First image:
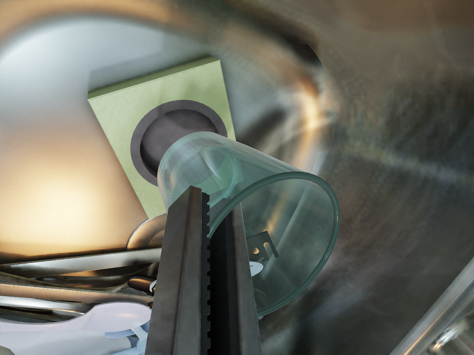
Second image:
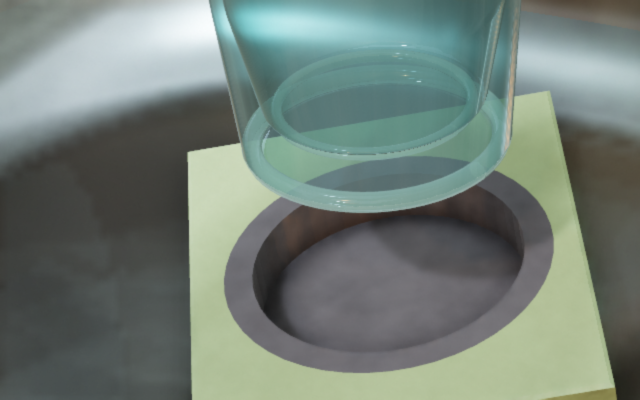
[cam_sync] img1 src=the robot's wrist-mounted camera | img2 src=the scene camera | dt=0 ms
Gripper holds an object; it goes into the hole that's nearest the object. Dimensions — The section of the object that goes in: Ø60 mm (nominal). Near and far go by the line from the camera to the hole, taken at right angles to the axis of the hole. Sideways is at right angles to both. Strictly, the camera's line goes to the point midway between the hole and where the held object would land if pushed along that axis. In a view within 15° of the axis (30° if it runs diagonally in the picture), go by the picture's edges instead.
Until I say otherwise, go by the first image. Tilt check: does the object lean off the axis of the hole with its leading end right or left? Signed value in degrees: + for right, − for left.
-7
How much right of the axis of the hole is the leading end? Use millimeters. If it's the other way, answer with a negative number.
2.2
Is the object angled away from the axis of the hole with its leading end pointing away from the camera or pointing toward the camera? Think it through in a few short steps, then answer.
Leading end at (199, 172)
50 mm back along its center line: (232, 206)
If it were straight, that would be at (226, 217)
The difference has a component of 5.6 px toward the camera
At about 1.32 px/mm, that's 5.6 / 1.32 = 4.2 mm
Its back end leans asin(4.2 / 50) = 5° that way, so its leading end points away from the camera
Answer: Away
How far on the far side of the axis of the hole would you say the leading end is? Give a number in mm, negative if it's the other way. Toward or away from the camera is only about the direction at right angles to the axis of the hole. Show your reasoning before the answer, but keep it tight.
The first image: leading end at (199, 172), hole at (182, 148)
The second image: leading end at (377, 145), hole at (387, 259)
Let g be the gap along the axis, d the offset away from the first image's camera, and s the offset to the right in the first image
s ≈ 2.2 mm
In the first image it looks 19.8 mm out along the axis: 0.48 g + 0.88 d - 0.01 s = 19.8
In the second image it looks 24.5 mm out along the axis: 0.78 g - 0.63 d + 0.08 s = 24.5
Solving: g = 34.3 mm, d = 3.8 mm
Answer: 3.8
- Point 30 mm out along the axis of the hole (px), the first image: (192, 167)
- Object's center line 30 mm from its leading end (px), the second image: (368, 22)
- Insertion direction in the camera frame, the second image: [0.17, 0.78, 0.61]
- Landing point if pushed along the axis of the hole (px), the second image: (401, 266)
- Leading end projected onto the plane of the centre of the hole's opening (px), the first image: (187, 150)
